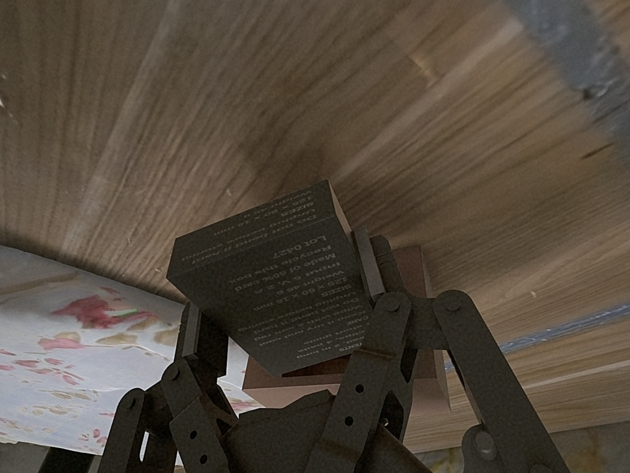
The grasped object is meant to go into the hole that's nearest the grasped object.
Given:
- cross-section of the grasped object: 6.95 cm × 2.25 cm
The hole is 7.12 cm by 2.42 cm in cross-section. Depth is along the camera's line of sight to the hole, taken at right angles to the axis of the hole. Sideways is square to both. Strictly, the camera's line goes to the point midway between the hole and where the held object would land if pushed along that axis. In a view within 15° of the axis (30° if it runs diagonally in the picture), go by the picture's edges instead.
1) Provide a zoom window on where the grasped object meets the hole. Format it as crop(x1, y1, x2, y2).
crop(220, 140, 490, 410)
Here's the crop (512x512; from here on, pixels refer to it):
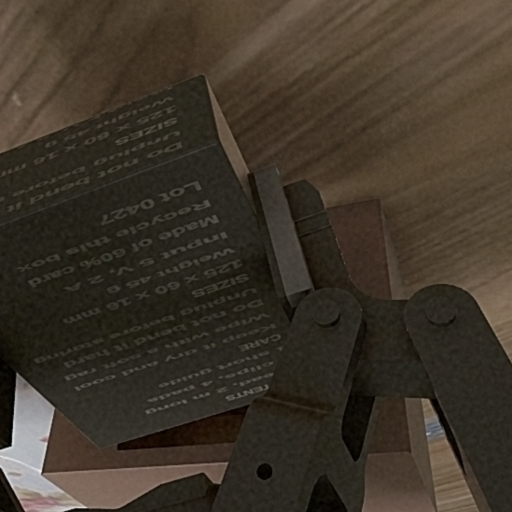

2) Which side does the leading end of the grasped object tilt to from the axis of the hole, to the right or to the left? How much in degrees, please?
Left, 1°

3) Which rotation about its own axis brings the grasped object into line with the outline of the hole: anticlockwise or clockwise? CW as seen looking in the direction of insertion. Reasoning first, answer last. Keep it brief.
Across its leading end, its midline runs from (98, 414) to (323, 344)
Matched to the hole, that would run from (100, 390) to (327, 368)
So it's rolled about 12° anticlockwise
So: Clockwise

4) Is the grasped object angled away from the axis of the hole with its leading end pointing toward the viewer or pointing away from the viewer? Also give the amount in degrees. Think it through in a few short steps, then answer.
Leading end at (207, 380)
50 mm back along its center line: (136, 282)
If it were straight, that would be at (134, 287)
The difference has a component of 2.9 px away from the viewer
At about 3.06 px/mm, that's 2.9 / 3.06 = 0.9 mm
Its back end leans asin(0.9 / 50) = 1° that way, so its leading end points toward the viewer
So: Toward, 1°

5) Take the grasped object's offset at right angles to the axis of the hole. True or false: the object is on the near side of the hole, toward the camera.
True
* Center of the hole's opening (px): (225, 404)
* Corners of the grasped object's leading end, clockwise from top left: (97, 380), (313, 311), (333, 379), (98, 450)
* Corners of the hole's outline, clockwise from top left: (126, 378), (338, 356), (343, 435), (116, 450)
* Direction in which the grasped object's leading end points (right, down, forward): [0.37, 0.65, 0.66]

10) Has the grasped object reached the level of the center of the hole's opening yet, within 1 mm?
No
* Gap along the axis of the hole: 19.4 mm
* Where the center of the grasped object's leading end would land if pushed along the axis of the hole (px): (229, 408)
